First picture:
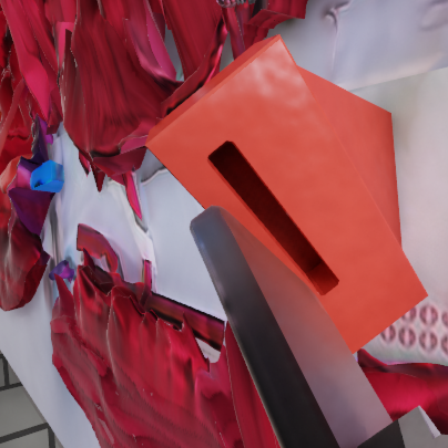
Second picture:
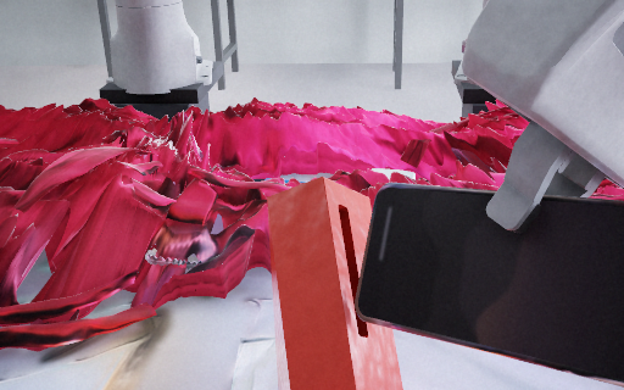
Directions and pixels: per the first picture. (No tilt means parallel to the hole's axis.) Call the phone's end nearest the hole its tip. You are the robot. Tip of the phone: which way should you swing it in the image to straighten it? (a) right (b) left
a
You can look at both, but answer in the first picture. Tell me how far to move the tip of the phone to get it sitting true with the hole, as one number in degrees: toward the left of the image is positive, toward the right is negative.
-9.6°
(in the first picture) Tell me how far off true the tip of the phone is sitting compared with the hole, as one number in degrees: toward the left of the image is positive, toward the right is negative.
9.6°
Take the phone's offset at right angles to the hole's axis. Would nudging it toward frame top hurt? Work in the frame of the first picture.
No
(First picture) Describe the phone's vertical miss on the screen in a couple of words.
Too far down
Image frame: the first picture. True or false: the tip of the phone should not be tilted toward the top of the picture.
True
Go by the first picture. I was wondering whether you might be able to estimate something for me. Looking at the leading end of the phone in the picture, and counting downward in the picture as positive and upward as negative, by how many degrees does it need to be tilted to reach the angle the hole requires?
+22.3°
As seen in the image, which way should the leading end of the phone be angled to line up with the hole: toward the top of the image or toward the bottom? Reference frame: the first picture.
bottom
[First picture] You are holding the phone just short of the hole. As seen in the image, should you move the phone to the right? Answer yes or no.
Yes
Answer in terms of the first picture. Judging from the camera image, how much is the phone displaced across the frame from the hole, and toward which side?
12.9 mm toward the left
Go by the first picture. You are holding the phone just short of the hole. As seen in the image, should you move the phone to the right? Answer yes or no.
Yes
